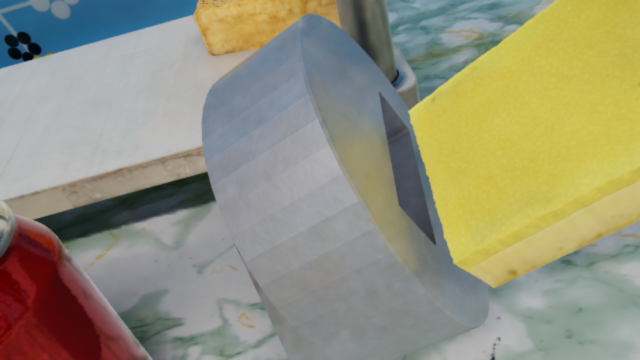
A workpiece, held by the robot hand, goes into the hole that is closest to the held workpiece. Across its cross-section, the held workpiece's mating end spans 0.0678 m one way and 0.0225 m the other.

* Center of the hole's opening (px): [404, 160]
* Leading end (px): [444, 192]
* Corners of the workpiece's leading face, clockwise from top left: [407, 111], [440, 141], [490, 291], [450, 264]
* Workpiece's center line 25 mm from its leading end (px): [511, 151]
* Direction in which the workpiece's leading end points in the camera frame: [-0.72, 0.51, 0.47]
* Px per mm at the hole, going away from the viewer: 0.7
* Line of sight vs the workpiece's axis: 73°
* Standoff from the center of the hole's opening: 10.5 mm
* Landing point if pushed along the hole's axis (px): [416, 206]
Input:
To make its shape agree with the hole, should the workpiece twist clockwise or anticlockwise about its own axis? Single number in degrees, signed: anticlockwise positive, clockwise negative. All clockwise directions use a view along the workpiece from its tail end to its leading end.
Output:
-7
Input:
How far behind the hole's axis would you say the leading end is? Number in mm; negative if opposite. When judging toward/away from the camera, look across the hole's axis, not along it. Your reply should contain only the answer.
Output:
-16.3
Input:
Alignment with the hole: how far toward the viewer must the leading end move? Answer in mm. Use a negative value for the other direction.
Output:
-16.3
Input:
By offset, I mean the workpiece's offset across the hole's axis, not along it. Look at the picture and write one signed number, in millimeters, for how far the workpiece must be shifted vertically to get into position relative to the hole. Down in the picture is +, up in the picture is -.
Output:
-16.2 mm
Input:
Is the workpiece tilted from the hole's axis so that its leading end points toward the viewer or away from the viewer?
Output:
Away
